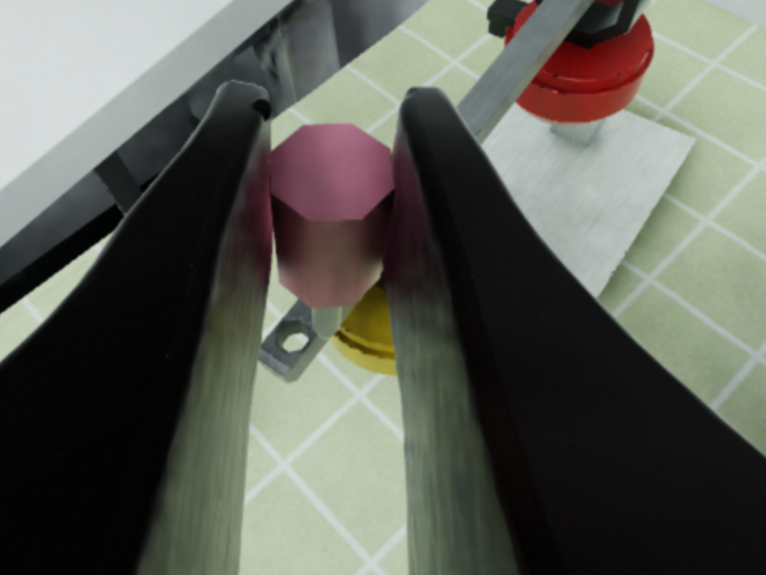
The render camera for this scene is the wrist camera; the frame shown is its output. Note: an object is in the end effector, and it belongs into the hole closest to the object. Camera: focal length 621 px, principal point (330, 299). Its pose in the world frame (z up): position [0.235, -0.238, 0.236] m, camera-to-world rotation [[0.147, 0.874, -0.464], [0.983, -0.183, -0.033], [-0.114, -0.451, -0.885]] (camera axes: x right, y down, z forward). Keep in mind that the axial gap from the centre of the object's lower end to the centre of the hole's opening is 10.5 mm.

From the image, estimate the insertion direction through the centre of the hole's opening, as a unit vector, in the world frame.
[0.00, 0.00, -1.00]
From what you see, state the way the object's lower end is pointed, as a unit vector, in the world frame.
[-0.01, -0.14, -0.99]
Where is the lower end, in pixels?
(325, 335)
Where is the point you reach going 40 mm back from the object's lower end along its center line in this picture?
(330, 208)
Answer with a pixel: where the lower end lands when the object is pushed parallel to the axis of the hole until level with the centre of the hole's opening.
(331, 355)
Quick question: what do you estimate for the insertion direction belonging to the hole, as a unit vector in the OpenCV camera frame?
[0.11, 0.45, 0.89]
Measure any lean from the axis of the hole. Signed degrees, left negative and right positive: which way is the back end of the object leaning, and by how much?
+7.6°
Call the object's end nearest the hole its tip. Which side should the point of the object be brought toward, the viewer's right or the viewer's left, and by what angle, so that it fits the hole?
The viewer's right, 7.6°
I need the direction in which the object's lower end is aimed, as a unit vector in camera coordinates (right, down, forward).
[-0.02, 0.47, 0.88]
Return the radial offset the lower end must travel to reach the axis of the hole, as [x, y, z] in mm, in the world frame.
[-6.0, -7.4, 0.0]
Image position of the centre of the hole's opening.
(292, 335)
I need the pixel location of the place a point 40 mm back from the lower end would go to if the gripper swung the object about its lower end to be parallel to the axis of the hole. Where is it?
(288, 213)
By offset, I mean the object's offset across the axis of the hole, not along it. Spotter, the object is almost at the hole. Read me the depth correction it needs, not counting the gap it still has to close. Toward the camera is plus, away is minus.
-7.3 mm
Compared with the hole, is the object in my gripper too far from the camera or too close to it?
It's too close to the camera.
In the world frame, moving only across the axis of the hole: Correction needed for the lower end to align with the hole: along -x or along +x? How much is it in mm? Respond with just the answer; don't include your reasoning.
-x, 6.0 mm
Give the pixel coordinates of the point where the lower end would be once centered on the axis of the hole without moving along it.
(283, 314)
